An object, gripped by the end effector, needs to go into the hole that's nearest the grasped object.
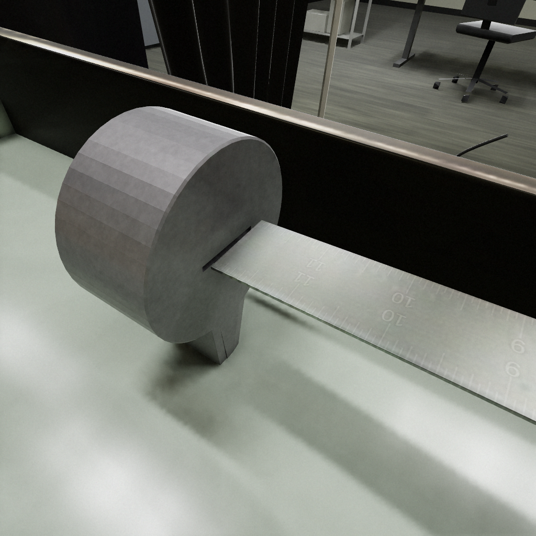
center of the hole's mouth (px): [228, 247]
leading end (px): [237, 242]
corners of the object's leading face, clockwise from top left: [210, 266], [261, 219], [261, 222], [210, 269]
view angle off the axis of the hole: 62°
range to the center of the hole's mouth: 11.8 cm
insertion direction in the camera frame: [-0.85, -0.40, 0.35]
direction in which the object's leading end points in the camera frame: [-0.82, -0.35, 0.46]
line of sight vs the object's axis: 57°
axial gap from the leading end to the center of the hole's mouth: 5.4 mm
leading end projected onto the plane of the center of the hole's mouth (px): [224, 236]
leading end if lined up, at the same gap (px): [241, 253]

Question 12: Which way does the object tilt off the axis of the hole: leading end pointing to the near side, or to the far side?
far side

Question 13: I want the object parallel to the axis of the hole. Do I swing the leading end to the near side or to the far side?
near side

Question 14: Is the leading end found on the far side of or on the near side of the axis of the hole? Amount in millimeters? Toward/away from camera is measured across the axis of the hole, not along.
6.0 mm to the near side

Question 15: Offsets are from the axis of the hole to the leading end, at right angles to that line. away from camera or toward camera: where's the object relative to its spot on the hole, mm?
toward camera, 6.0 mm

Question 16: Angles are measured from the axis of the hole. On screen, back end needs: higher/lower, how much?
Lower, 2°

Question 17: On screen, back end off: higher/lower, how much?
Higher, 2°

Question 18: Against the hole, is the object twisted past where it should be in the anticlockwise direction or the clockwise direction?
anticlockwise
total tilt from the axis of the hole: 7°
